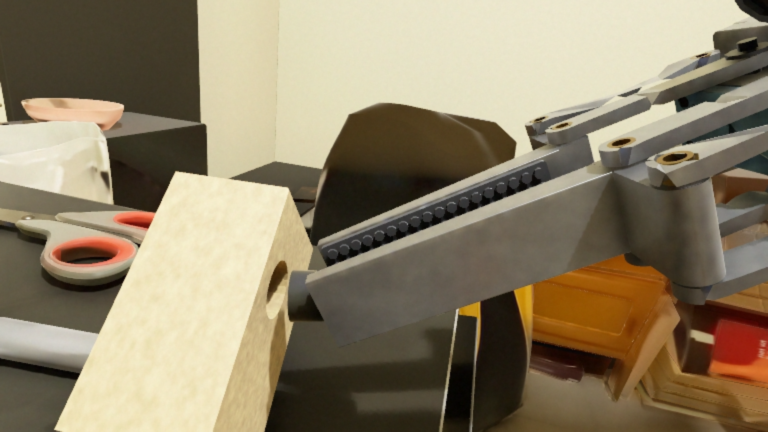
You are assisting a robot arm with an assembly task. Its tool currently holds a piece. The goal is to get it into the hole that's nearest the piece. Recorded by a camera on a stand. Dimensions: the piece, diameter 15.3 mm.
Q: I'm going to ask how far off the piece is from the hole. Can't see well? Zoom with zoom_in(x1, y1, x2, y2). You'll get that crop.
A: zoom_in(210, 230, 350, 370)
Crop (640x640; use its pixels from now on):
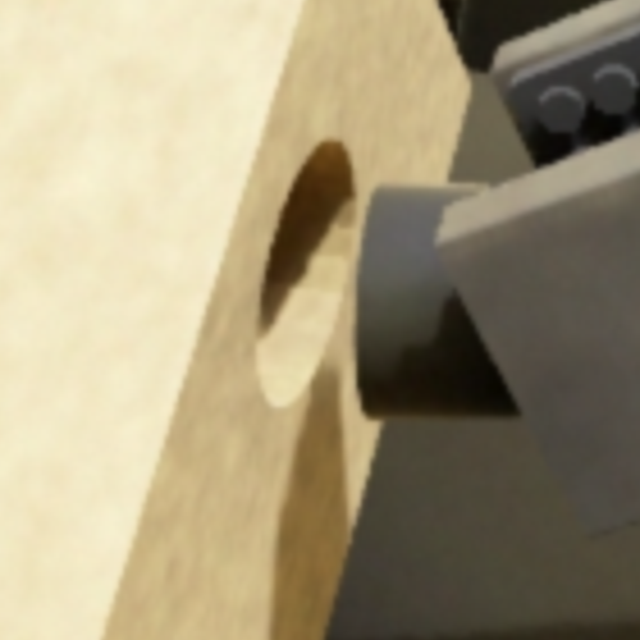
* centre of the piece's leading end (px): [376, 299]
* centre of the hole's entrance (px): [309, 271]
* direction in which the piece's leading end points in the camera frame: [-1.00, -0.02, -0.03]
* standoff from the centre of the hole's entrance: 0.0058 m
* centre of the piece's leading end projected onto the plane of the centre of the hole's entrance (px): [292, 285]
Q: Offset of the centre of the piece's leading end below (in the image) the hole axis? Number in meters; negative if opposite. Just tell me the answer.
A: +0.0011
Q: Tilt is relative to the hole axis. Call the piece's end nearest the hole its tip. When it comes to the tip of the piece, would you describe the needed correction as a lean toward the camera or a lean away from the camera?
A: Away
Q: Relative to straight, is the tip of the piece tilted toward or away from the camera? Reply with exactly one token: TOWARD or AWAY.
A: TOWARD
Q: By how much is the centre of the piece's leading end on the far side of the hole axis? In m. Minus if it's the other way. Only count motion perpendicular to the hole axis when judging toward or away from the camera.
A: -0.0030
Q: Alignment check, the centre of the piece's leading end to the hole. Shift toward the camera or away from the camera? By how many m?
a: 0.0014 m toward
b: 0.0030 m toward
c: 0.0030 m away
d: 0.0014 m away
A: c
